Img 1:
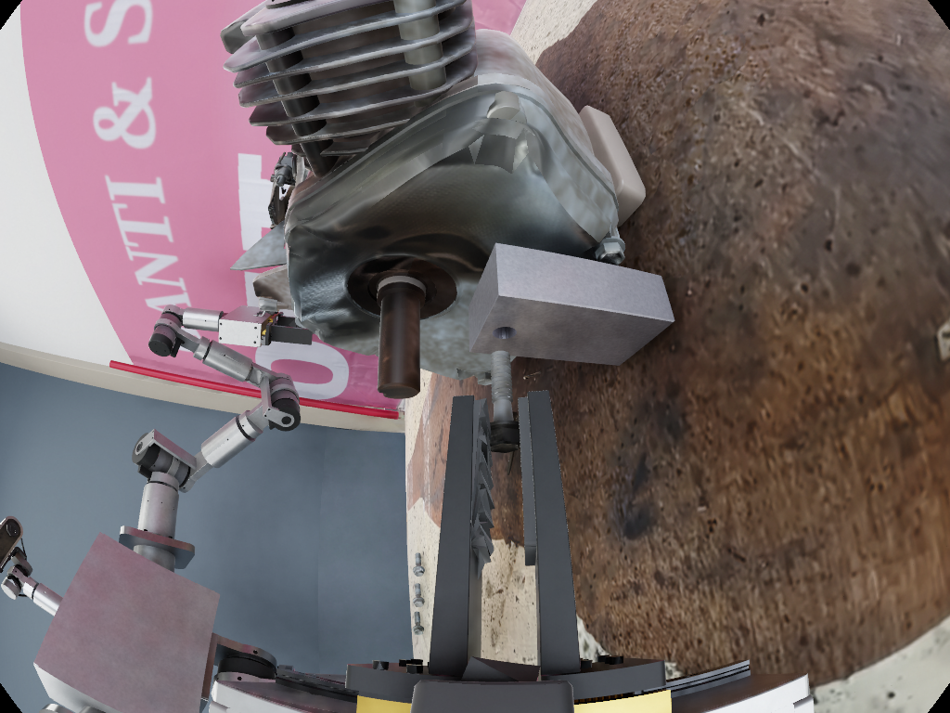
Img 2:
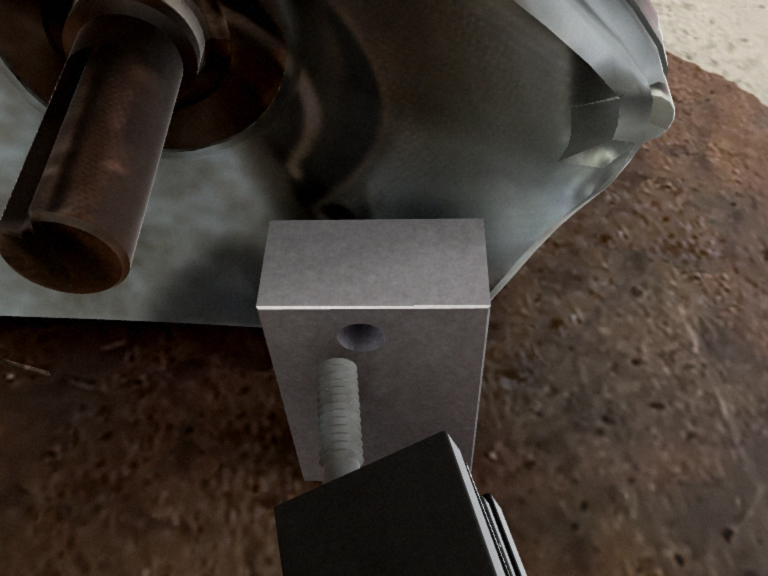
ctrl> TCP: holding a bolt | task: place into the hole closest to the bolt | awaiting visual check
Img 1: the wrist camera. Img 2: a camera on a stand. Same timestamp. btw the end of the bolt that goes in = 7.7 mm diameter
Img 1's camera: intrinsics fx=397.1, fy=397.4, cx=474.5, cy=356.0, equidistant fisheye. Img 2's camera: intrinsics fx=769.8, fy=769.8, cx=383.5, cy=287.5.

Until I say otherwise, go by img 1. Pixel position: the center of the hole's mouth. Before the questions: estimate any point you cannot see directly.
(504, 332)

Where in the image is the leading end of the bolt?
(500, 356)

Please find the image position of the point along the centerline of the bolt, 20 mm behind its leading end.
(502, 403)

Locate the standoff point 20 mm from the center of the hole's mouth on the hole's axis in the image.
(507, 381)

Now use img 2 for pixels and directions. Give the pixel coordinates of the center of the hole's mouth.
(361, 338)

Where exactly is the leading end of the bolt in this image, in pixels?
(336, 370)

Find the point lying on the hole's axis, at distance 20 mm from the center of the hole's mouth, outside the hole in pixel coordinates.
(356, 429)

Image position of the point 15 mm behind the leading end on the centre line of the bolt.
(340, 440)

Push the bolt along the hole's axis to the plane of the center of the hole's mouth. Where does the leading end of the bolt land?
(339, 335)

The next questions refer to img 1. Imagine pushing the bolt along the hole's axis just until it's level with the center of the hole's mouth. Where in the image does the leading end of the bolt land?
(499, 337)

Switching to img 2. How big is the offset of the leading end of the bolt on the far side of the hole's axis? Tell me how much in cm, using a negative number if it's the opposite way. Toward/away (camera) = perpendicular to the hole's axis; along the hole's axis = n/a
-0.03

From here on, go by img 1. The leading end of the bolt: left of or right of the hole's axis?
Left
